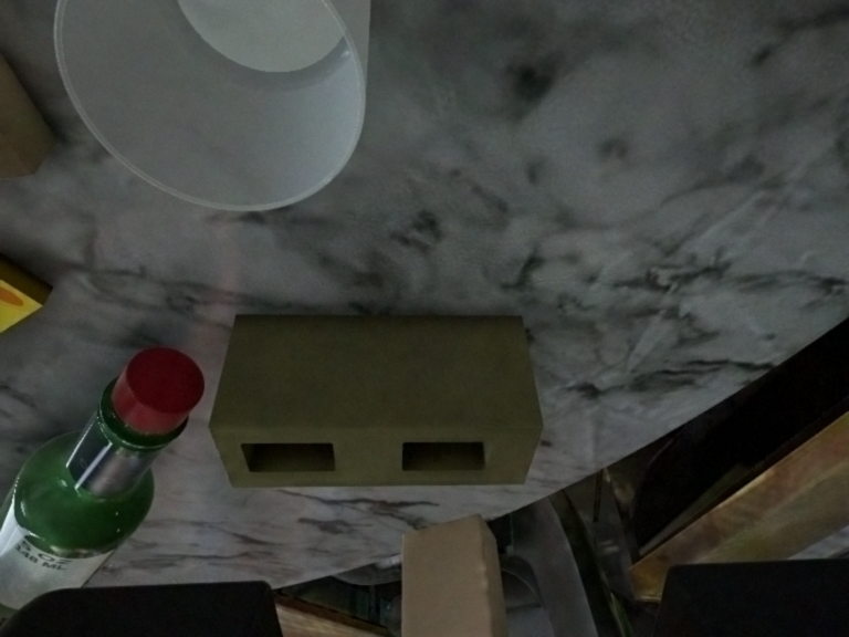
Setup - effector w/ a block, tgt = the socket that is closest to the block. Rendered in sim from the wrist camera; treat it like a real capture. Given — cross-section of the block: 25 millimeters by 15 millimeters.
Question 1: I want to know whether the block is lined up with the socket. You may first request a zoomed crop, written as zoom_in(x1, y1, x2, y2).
zoom_in(260, 347, 550, 637)
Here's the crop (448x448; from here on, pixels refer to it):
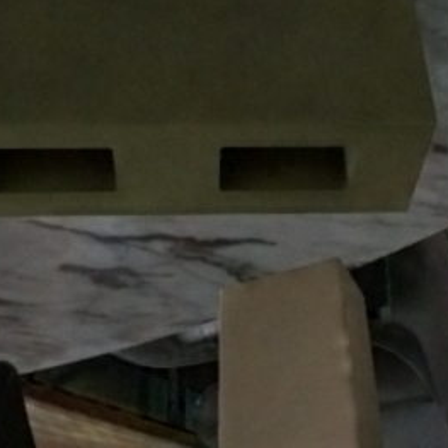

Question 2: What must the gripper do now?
Swing the block's tail end 9.7° to the far side, pivoting on its leading end. Twist it 25.3° clockwise, as seen from its tail end. Move the block 15 mm to the near side. Then push it straight in.

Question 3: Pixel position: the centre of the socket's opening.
(287, 169)

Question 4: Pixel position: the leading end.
(292, 291)

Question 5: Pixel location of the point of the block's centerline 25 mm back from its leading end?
(300, 419)

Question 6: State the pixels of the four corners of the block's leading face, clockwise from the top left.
(218, 287), (339, 254), (364, 295), (248, 326)

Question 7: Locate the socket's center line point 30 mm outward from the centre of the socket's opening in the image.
(297, 321)

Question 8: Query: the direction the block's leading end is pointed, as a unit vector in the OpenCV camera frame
[-0.02, -0.61, 0.80]

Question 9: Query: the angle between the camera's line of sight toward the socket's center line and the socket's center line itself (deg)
60.0°

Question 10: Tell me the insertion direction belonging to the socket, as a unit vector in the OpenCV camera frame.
[-0.03, -0.73, 0.68]

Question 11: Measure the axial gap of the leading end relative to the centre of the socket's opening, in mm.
18 mm

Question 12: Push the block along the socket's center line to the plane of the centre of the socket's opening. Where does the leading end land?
(286, 205)

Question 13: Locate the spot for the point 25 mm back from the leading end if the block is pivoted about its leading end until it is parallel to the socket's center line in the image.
(300, 429)

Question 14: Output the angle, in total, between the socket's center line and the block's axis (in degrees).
9.7°
